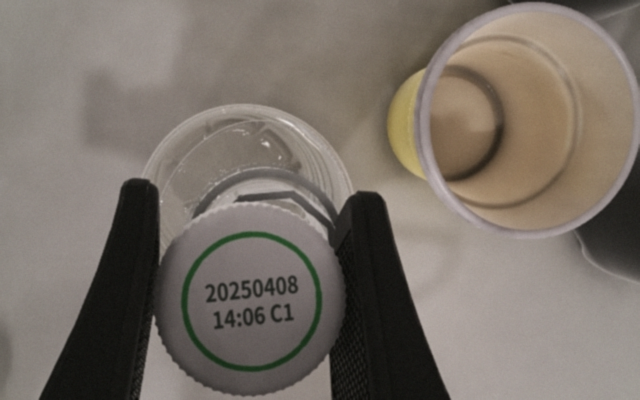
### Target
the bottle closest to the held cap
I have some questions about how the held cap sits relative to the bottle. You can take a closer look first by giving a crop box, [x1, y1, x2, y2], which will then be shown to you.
[100, 50, 450, 400]
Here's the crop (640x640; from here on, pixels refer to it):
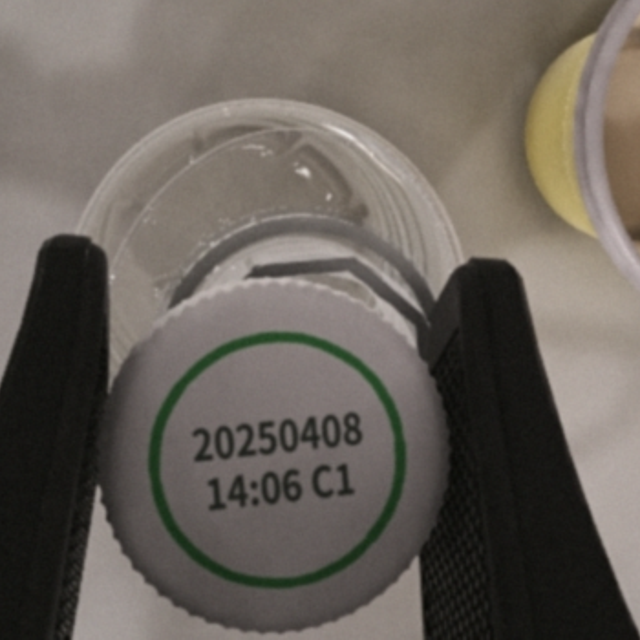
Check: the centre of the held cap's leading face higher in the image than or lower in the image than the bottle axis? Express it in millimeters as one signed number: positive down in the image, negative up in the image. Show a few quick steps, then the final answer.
Leading end at (267, 439), bottle at (316, 381)
Gap along the axis ≈ 3.0 mm
Pushed straight on, it lands at (265, 432)
Its miss has a component of 49.6 px down in the image
Scale that way ≈ 10.01 px/mm
Offset = 49.6 / 10.01 = 5.0 mm
Final answer: 5.0
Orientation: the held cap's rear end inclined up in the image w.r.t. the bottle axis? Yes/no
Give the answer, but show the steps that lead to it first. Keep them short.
Leading end at (267, 439)
10 mm back along its center line: (275, 453)
If it were straight, that would be at (275, 462)
The difference has a component of 9.4 px up in the image
At about 11.04 px/mm, that's 9.4 / 11.04 = 0.9 mm
Its rear end leans asin(0.9 / 10) = 5° that way, so its leading end points down in the image
Final answer: Yes
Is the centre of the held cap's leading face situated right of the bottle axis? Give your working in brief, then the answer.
Leading end at (267, 439), bottle at (316, 381)
Gap along the axis ≈ 3.0 mm
Pushed straight on, it lands at (265, 432)
Its miss has a component of 51.2 px left
Scale that way ≈ 10.15 px/mm
Offset = 51.2 / 10.15 = 5.0 mm
Final answer: No
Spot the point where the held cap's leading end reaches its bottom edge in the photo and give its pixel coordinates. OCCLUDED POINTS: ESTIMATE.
(269, 600)
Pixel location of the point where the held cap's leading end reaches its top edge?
(264, 276)
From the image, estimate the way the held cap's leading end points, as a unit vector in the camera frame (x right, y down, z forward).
[-0.17, -0.01, 0.99]
